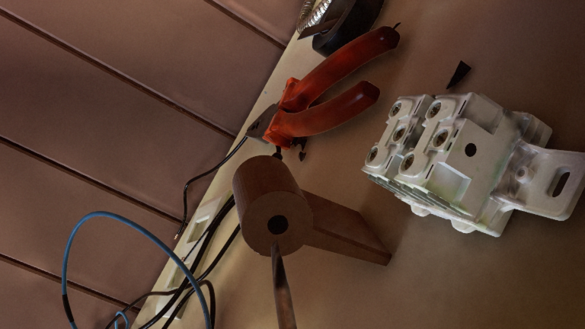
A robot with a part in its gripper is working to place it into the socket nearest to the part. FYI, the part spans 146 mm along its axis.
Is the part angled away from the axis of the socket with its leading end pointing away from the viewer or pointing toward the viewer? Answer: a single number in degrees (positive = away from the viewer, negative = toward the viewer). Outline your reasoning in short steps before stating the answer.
Leading end at (273, 243)
30 mm back along its center line: (286, 322)
If it were straight, that would be at (291, 296)
The difference has a component of 25.3 px away from the viewer
At about 3.19 px/mm, that's 25.3 / 3.19 = 7.9 mm
Its tail end leans asin(7.9 / 30) = 15° that way, so its leading end points toward the viewer
Answer: -15

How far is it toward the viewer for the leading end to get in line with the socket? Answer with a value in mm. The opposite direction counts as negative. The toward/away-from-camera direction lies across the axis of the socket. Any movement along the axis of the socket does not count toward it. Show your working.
Leading end at (273, 243), socket at (278, 224)
Gap along the axis ≈ 24.1 mm
Pushed straight in, it lands at (263, 213)
Its miss has a component of 15.9 px toward the viewer
Scale that way ≈ 2.49 px/mm
Offset = 15.9 / 2.49 = 6.4 mm
Answer: -6.4

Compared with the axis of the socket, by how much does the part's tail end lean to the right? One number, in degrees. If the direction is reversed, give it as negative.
-7

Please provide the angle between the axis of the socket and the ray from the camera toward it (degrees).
27

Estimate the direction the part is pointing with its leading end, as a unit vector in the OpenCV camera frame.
[-0.15, -0.57, 0.81]

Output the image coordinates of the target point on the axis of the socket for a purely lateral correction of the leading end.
(290, 256)

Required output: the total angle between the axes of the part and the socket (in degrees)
17
